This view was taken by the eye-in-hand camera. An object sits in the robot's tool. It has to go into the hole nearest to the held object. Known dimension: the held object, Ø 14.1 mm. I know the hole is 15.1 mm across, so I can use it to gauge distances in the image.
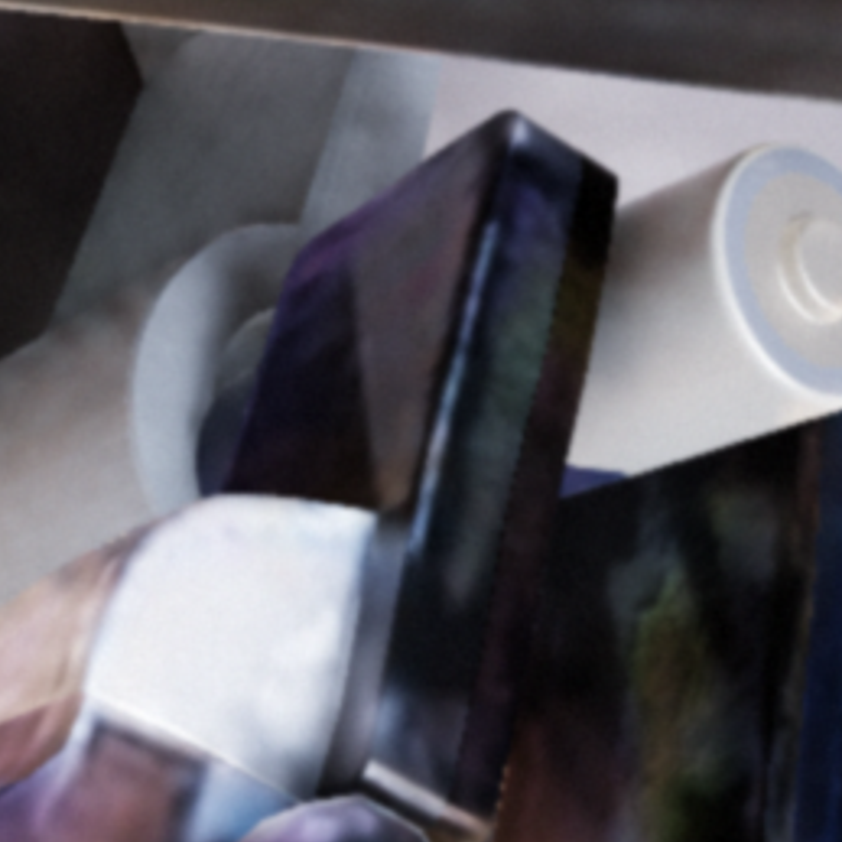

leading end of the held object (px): [284, 470]
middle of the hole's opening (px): [309, 413]
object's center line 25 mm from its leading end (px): [521, 380]
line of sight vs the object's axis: 35°
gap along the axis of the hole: 0.9 mm
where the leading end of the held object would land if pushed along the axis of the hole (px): [277, 473]
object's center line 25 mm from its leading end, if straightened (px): [517, 371]

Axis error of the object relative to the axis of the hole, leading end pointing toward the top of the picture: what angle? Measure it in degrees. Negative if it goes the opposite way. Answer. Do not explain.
+1

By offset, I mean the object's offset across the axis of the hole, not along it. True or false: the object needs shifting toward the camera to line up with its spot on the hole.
False

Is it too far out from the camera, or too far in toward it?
Too far in toward the camera, 4.1 mm.
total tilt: 1°
